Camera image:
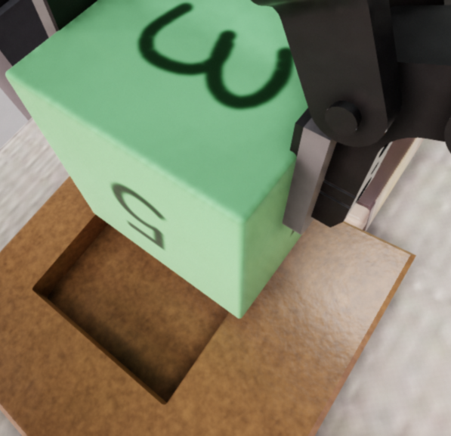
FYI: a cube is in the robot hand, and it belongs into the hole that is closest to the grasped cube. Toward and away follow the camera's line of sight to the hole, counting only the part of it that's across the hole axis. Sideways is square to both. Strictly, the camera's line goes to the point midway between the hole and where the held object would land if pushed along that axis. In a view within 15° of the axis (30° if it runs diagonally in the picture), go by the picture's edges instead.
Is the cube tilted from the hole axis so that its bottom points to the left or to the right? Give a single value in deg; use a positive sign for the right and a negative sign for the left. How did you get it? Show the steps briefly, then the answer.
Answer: Bottom at [218, 194]
50 mm back along its center line: [209, 93]
If it were straight, that would be at [182, 94]
The difference has a component of 22.9 px to the right
At about 3.83 px/mm, that's 22.9 / 3.83 = 6.0 mm
Its upper end leans asin(6.0 / 50) = 7° that way, so its bottom points to the left
Answer: -7
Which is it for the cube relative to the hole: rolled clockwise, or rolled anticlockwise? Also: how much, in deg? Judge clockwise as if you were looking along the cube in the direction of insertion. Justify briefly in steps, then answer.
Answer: Across its bottom, its midline runs from [150, 153] to [296, 243]
Matched to the hole, that would run from [150, 154] to [297, 241]
So it's rolled about 1° clockwise
Answer: clockwise, 1 degree
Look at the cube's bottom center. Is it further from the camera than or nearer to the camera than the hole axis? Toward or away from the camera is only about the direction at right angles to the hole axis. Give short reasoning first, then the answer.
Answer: Bottom at [218, 194], hole at [152, 262]
Gap along the axis ≈ 8.0 mm
Pushed straight in, it lands at [221, 205]
Its miss has a component of 14.9 px further from the camera
Scale that way ≈ 2.29 px/mm
Offset = 14.9 / 2.29 = 6.5 mm
Answer: further
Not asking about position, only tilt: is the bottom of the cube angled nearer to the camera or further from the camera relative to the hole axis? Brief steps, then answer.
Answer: Bottom at [218, 194]
50 mm back along its center line: [209, 93]
If it were straight, that would be at [182, 94]
The difference has a component of 10.7 px nearer to the camera
At about 2.77 px/mm, that's 10.7 / 2.77 = 3.9 mm
Its upper end leans asin(3.9 / 50) = 4° that way, so its bottom points further from the camera
Answer: further
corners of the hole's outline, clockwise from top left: [143, 159], [283, 232], [164, 406], [31, 289]
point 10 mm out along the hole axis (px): [142, 251]
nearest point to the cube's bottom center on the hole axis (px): [144, 253]
